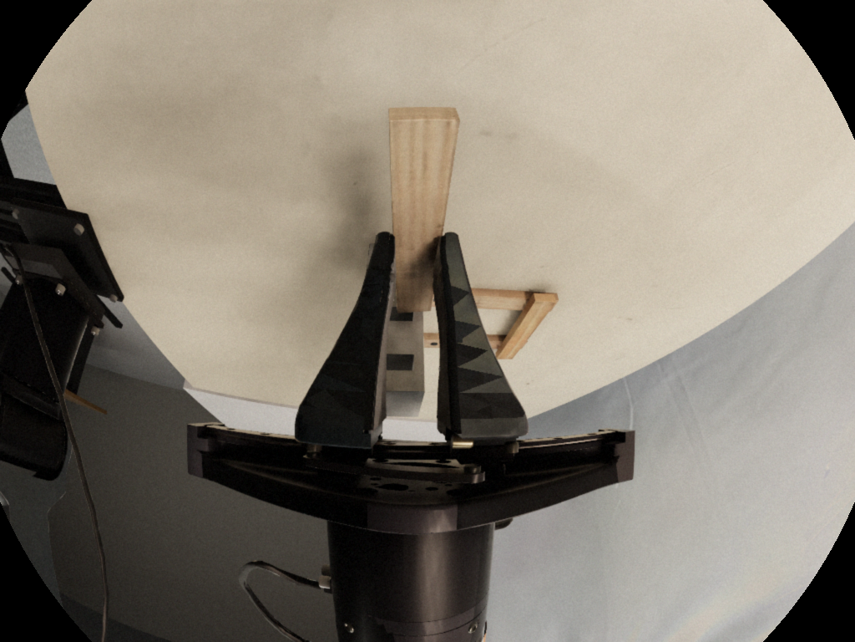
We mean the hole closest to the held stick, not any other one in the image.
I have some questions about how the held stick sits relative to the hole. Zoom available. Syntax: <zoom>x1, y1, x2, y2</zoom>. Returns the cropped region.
<zoom>320, 220, 470, 370</zoom>
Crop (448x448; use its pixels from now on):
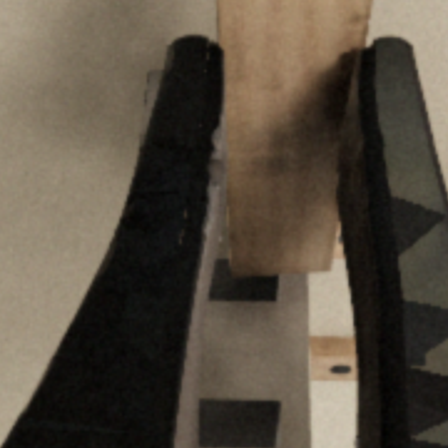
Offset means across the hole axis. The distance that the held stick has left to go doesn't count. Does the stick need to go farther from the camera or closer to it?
Closer to the camera, by 3 mm.
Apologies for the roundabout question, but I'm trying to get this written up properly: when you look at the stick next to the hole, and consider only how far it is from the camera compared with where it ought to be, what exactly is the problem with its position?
It's too far from the camera
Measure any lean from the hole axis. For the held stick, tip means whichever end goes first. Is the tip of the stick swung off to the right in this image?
Yes.
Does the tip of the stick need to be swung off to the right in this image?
No.
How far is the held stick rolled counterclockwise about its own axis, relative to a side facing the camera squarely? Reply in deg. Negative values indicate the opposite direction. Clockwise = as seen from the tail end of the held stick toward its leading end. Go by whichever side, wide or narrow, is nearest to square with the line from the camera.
7
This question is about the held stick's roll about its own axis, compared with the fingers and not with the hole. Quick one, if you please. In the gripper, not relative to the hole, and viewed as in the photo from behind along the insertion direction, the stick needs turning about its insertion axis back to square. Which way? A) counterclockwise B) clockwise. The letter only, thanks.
B
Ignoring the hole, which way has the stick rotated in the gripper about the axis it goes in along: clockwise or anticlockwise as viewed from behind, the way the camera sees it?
anticlockwise
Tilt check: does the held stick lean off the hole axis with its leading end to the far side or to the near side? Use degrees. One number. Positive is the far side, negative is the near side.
6
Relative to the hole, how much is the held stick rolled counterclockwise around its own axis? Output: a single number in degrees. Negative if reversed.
5
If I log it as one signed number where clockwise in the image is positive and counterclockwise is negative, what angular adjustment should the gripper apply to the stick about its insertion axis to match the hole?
5°
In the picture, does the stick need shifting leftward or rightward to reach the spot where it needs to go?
It needs shifting leftward.
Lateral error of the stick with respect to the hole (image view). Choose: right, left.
Right
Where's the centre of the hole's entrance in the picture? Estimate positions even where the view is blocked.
[227, 279]
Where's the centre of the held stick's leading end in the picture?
[279, 257]
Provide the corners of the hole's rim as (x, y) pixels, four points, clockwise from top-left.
[174, 257], [280, 260], [280, 302], [172, 299]
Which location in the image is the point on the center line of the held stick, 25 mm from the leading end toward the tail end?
[283, 184]
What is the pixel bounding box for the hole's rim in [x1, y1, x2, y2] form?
[172, 257, 280, 302]
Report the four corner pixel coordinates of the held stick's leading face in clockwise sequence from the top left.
[228, 242], [327, 236], [331, 272], [231, 279]
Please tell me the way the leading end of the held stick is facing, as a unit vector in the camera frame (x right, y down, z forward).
[-0.06, 0.41, 0.91]
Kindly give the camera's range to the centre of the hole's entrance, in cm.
17.0 cm
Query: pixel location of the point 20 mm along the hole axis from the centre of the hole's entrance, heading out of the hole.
[227, 215]
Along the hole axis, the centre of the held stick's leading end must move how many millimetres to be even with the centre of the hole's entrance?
3 mm
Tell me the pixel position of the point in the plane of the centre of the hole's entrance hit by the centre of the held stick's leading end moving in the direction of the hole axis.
[278, 267]
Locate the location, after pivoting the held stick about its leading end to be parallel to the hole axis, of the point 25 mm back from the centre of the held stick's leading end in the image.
[287, 171]
